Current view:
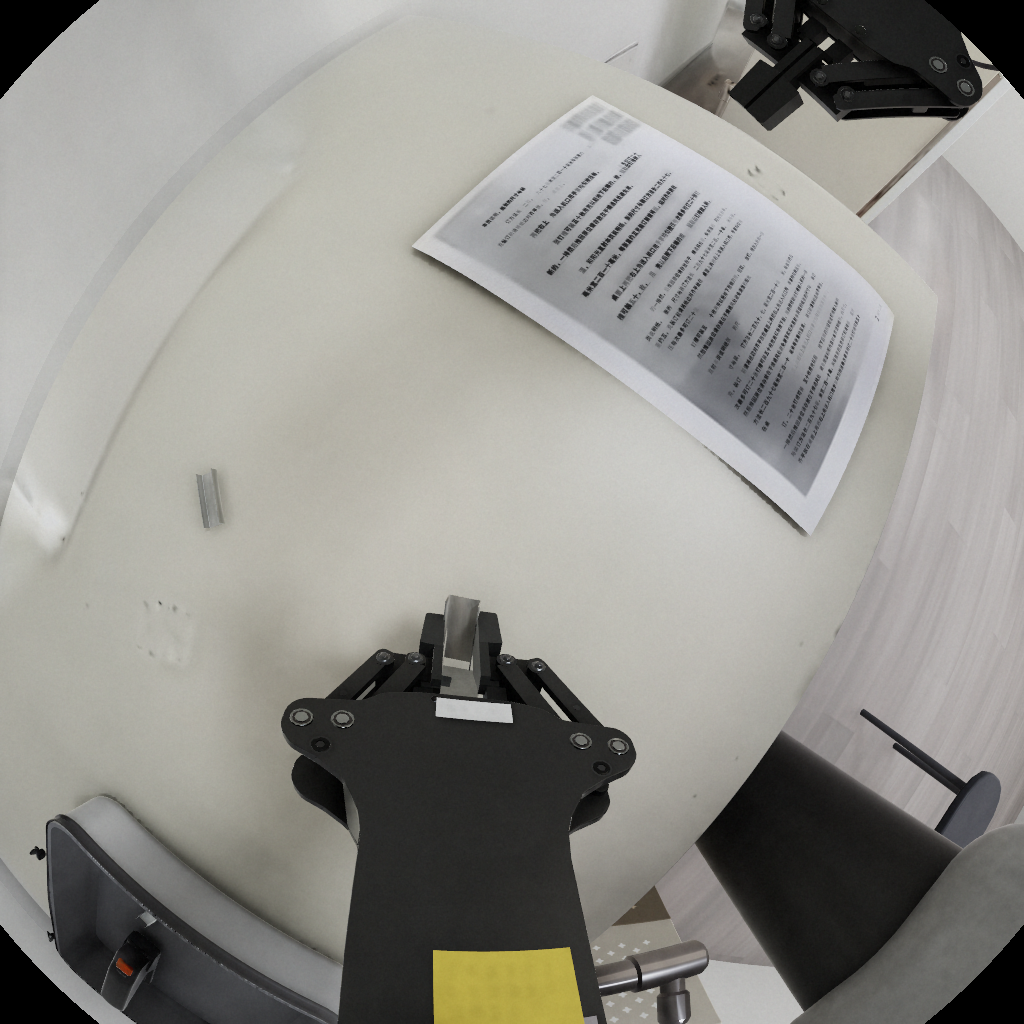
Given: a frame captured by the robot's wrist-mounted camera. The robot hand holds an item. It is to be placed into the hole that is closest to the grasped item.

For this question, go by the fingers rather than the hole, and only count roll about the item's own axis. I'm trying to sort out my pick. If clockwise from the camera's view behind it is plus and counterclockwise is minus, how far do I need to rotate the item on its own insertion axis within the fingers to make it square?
-10°
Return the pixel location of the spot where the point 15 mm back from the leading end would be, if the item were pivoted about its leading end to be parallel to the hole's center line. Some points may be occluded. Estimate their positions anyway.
(459, 630)
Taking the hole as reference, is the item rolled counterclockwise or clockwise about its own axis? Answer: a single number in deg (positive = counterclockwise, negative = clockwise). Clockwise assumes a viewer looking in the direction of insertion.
-2
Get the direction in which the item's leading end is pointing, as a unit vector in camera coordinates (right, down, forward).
[-0.16, 0.96, 0.23]
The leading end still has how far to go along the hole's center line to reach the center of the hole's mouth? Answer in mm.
10 mm
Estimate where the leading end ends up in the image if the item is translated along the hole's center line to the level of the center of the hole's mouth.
(452, 683)
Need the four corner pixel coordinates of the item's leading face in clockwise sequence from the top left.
(441, 655), (472, 662), (469, 670), (438, 664)
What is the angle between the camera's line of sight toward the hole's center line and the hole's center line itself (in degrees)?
55 degrees
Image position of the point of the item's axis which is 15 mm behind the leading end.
(459, 630)
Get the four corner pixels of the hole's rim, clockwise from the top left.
(420, 670), (452, 677), (449, 687), (416, 680)
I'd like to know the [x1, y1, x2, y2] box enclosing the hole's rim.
[416, 670, 452, 687]
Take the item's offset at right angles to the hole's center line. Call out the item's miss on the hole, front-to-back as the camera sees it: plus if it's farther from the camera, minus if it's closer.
-1 mm
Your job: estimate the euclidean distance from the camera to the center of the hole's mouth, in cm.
18.6 cm
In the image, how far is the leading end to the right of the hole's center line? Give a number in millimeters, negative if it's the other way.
7
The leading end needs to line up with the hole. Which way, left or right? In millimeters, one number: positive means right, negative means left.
-7
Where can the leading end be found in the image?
(455, 663)
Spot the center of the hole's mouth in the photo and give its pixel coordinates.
(434, 679)
